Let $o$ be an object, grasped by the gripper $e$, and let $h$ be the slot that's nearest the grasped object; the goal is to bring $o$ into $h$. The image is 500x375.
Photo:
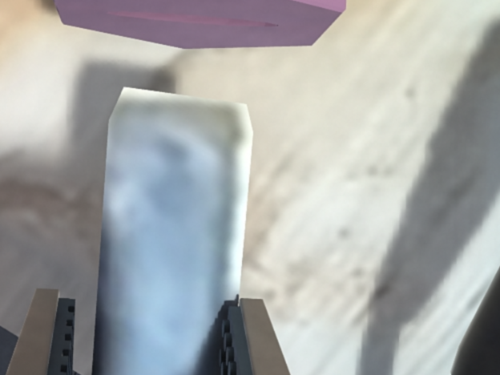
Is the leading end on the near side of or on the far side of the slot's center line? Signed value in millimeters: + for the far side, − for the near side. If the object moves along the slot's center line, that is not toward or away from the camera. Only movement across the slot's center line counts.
2.7

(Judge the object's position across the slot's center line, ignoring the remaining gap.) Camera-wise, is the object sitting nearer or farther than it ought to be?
farther

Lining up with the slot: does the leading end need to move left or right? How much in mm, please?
right, 0.2 mm

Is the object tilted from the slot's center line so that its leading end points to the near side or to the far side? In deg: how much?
near side, 4.6°

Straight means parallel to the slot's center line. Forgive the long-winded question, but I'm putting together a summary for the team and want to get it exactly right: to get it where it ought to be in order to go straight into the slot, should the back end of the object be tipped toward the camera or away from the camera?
Toward

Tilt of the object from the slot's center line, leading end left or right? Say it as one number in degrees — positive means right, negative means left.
1.4

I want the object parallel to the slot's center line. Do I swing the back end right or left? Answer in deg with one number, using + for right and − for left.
1.4
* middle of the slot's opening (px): (191, 19)
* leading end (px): (184, 93)
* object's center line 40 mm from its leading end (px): (161, 309)
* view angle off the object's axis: 86.0°
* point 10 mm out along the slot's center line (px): (187, 71)
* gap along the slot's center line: 13.7 mm
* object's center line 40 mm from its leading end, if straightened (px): (167, 312)
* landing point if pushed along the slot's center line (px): (190, 22)
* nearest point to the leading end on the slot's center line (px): (185, 91)
